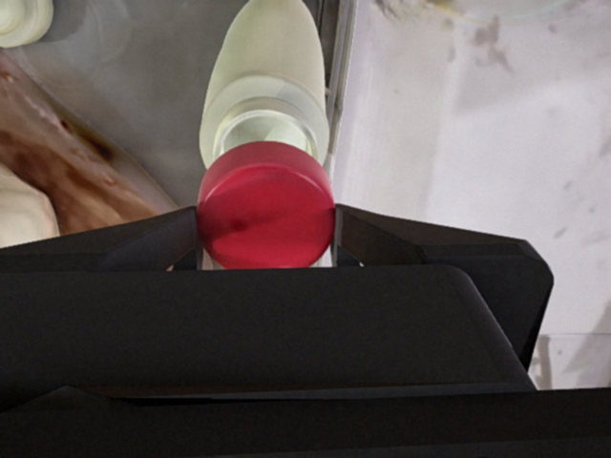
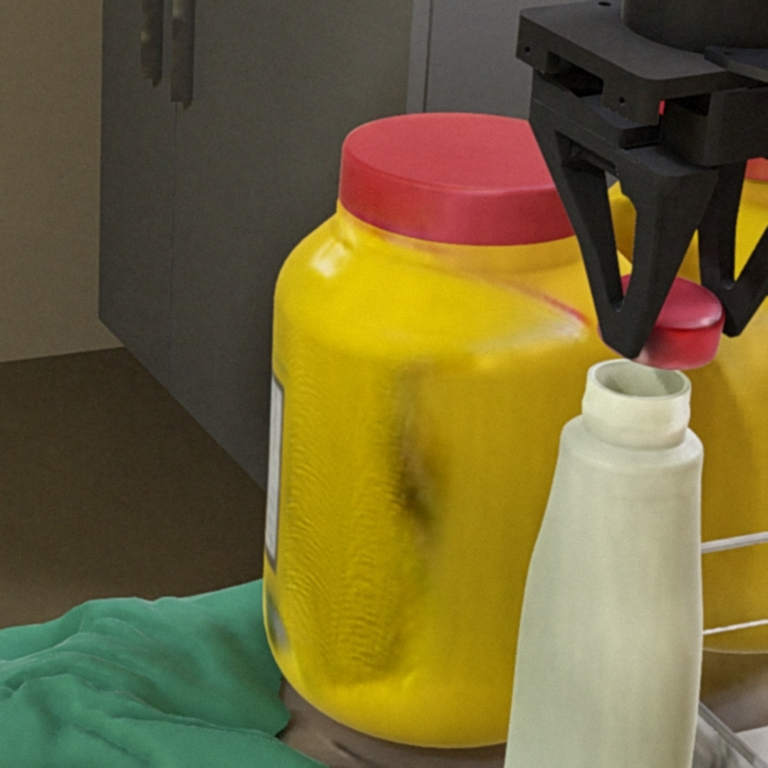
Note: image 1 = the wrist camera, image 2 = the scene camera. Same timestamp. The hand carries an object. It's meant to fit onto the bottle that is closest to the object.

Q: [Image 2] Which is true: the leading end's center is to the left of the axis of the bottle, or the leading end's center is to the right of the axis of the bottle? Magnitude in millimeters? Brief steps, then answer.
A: Leading end at (657, 338), bottle at (639, 378)
Gap along the axis ≈ 16.3 mm
Pushed straight on, it lands at (651, 385)
Its miss has a component of 12.9 px right
Scale that way ≈ 3.18 px/mm
Offset = 12.9 / 3.18 = 4.1 mm
Answer: 4.1 mm right

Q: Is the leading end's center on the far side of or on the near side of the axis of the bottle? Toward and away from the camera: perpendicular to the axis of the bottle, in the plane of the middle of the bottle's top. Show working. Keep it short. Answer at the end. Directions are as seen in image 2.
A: Image 2: leading end at (657, 338), bottle at (639, 378)
Image 1: leading end at (266, 201), bottle at (266, 161)
Let g be the gap along the axis, d the offset away from image 2's camera, and s the offset to the right in image 2
s ≈ 4.1 mm
In image 2 it looks 13.1 mm out along the axis: 0.92 g + 0.39 d = 13.1
In image 1 it looks 11.3 mm out along the axis: 0.31 g - 0.71 d + 0.64 s = 11.3
Solving: g = 16.4 mm, d = -5.1 mm
Answer: Near side

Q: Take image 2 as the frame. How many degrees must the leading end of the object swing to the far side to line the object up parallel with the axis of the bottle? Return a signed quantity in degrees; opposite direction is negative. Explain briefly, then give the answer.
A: Leading end at (657, 338)
10 mm back along its center line: (663, 310)
If it were straight, that would be at (660, 308)
The difference has a component of 1.4 px to the near side
At about 1.15 px/mm, that's 1.4 / 1.15 = 1.2 mm
Its rear end leans asin(1.2 / 10) = 7° that way, so its leading end points to the far side
Answer: -7

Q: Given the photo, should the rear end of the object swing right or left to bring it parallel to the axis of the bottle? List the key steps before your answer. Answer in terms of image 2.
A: Leading end at (657, 338)
10 mm back along its center line: (663, 310)
If it were straight, that would be at (660, 308)
The difference has a component of 2.9 px right
At about 3.24 px/mm, that's 2.9 / 3.24 = 0.9 mm
Its rear end leans asin(0.9 / 10) = 5° that way, so its leading end points left
Answer: Left
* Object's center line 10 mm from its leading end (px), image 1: (266, 220)
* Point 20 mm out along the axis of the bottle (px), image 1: (267, 184)
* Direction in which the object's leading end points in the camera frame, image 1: [-0.07, -0.57, 0.82]
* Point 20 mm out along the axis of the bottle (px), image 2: (646, 319)
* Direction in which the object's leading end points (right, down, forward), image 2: [-0.13, 0.85, 0.52]
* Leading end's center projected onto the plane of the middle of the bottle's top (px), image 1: (265, 181)

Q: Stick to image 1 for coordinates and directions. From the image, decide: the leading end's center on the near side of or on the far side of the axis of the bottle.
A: Far side

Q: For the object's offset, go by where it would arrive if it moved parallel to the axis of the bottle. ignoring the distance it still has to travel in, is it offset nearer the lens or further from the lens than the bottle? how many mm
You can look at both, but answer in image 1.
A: further from the lens, 6.5 mm
